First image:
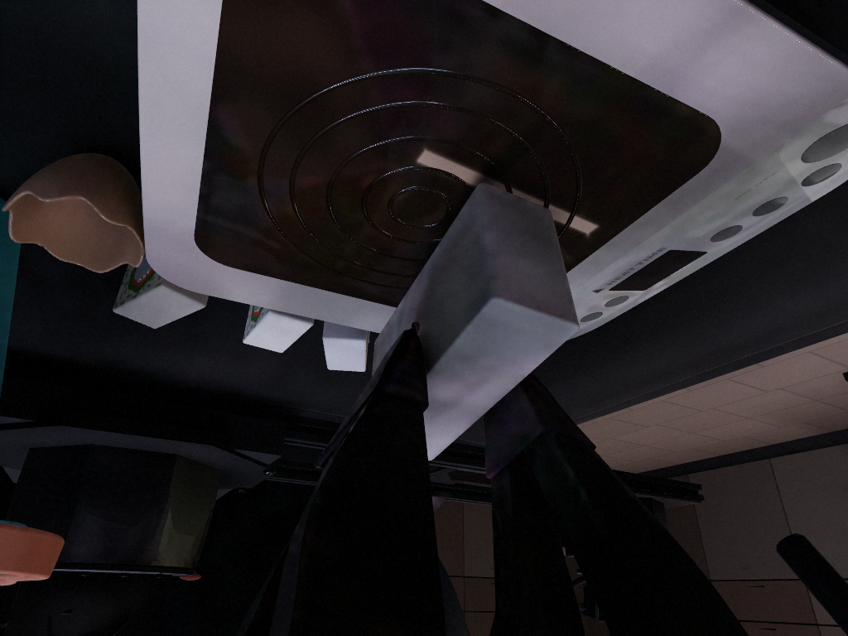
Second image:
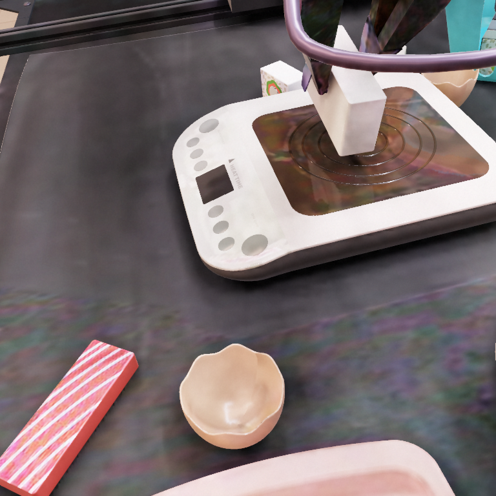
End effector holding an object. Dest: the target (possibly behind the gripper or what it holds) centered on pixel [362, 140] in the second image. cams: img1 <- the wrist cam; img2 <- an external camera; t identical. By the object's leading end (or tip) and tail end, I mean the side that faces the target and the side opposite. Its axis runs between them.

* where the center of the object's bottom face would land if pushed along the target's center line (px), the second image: [336, 140]
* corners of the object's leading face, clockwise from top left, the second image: [302, 82], [334, 77], [374, 151], [339, 157]
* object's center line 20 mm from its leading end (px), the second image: [341, 86]
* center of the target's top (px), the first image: [414, 210]
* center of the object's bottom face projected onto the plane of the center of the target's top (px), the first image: [450, 235]
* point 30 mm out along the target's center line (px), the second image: [364, 95]
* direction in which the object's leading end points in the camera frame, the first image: [0.00, -0.77, 0.64]
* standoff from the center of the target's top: 17.7 mm
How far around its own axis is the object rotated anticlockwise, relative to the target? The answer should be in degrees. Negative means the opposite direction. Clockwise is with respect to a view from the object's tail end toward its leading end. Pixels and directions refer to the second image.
0
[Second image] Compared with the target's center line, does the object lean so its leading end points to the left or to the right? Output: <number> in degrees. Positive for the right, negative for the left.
-8
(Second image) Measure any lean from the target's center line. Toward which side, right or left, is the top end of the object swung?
right
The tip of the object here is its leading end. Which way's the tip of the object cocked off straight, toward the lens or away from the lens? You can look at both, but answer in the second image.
Away
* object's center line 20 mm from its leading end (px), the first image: [453, 342]
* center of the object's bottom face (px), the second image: [336, 114]
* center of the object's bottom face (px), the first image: [451, 285]
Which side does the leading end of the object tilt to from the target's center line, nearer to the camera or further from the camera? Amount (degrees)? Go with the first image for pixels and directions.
12 degrees further
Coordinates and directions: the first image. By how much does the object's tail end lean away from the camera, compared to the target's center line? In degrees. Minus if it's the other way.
-12
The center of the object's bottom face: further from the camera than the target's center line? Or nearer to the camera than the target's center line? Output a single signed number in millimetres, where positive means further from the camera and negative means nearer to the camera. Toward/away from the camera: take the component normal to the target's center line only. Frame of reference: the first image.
+11.0
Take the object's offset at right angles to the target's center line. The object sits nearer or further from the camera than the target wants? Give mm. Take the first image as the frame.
Further, 11.0 mm.
